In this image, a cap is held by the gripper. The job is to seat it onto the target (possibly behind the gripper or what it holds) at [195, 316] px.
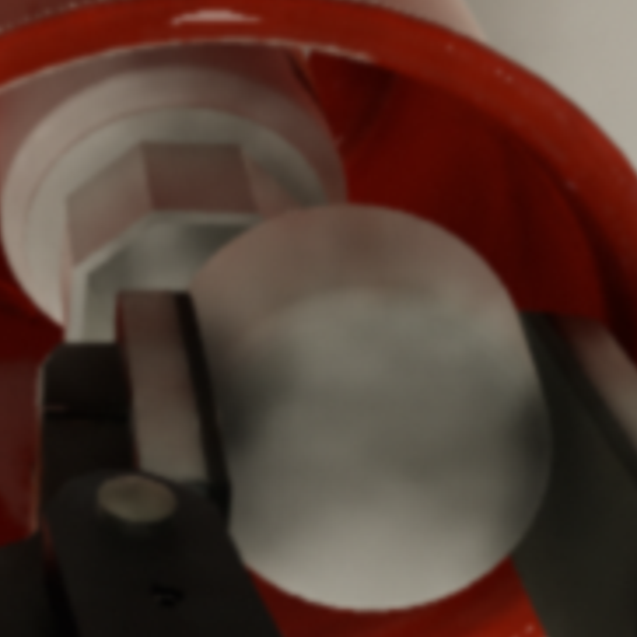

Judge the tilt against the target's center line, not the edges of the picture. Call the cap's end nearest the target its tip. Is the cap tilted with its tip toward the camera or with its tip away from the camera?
It's tilted 11° with its tip away from the camera.

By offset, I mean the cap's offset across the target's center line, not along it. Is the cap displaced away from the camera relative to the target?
No

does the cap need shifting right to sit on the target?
no

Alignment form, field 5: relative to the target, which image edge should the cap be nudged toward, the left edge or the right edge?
Left edge
